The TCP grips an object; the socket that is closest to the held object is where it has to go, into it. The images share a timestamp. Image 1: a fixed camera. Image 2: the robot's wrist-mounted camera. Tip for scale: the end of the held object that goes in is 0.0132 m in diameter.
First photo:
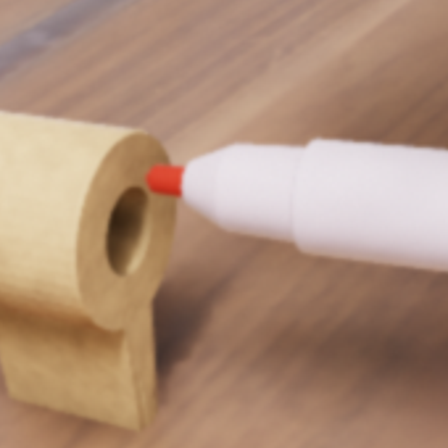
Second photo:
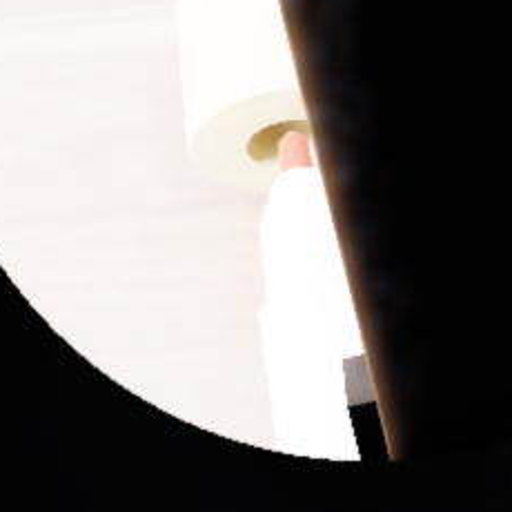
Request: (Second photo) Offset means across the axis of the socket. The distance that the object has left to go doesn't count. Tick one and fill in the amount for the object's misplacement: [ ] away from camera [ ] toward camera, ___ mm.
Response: Toward camera, 10 mm
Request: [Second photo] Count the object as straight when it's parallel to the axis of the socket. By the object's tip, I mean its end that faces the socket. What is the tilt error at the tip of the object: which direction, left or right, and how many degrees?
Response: Left, 1.8°
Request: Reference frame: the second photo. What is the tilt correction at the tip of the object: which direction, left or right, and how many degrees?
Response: Right, 1.8°
